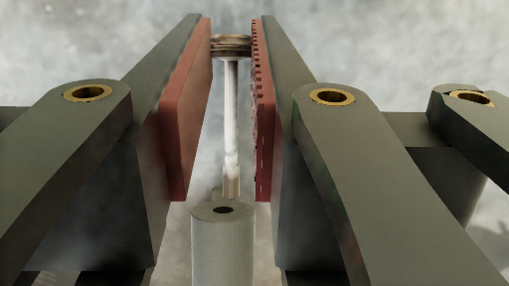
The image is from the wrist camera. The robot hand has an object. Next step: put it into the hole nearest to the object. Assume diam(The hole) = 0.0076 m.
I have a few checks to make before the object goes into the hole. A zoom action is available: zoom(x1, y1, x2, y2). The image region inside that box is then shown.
zoom(170, 90, 300, 220)
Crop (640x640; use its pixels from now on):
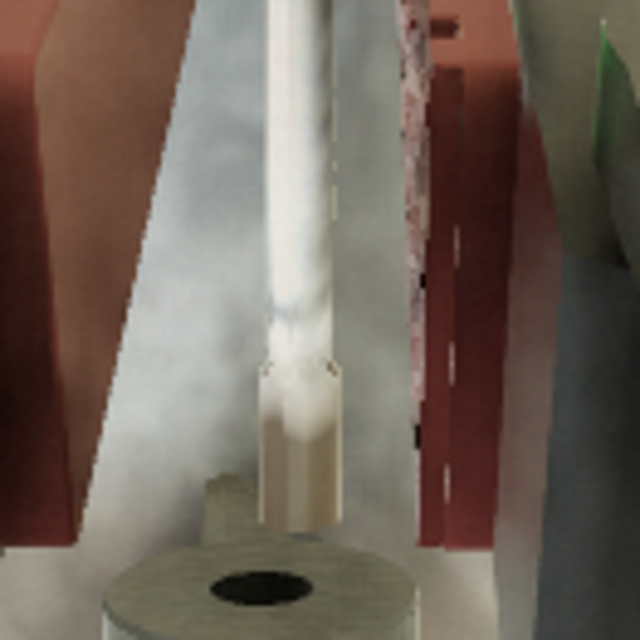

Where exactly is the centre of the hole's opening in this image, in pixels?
(262, 588)

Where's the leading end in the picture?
(300, 519)

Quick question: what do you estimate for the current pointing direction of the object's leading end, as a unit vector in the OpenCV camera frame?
[-0.01, 0.99, 0.17]

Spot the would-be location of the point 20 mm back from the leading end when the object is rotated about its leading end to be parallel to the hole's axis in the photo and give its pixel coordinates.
(300, 247)

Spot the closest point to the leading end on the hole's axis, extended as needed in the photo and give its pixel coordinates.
(261, 511)

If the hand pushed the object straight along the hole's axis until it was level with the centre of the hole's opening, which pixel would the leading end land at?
(300, 597)

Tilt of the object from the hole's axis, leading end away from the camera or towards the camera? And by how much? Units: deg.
1 deg away

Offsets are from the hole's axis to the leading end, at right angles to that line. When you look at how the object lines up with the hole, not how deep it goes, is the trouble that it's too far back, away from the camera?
No

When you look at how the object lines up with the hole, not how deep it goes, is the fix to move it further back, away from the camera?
Yes

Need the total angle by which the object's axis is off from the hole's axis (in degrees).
1
